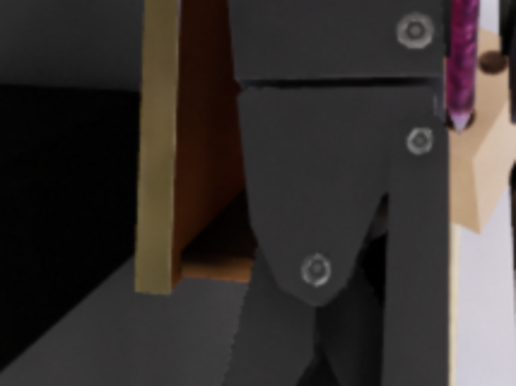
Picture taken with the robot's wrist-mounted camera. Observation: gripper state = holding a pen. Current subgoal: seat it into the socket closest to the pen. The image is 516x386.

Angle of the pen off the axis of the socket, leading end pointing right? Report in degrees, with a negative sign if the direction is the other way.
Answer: -5
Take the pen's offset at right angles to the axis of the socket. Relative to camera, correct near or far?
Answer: Far
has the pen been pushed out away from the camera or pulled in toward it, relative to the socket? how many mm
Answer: pulled in toward the camera, 7.6 mm
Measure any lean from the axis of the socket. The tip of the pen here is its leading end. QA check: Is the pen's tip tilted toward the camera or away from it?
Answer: The tip is tilted 3° away from the camera.
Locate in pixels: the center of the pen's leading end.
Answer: (459, 134)
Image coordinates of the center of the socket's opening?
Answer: (458, 116)
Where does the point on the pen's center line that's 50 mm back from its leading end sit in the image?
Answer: (462, 12)
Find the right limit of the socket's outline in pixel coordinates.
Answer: (473, 114)
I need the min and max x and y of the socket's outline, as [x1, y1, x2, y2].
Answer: [443, 104, 473, 129]
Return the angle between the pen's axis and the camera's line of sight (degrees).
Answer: 34 degrees
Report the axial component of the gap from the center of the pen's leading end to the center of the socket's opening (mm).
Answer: 2.1 mm
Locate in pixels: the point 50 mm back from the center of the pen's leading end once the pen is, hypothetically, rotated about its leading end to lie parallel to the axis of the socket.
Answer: (445, 6)
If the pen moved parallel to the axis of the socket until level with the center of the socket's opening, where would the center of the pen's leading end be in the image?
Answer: (460, 138)
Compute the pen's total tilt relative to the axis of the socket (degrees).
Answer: 6 degrees
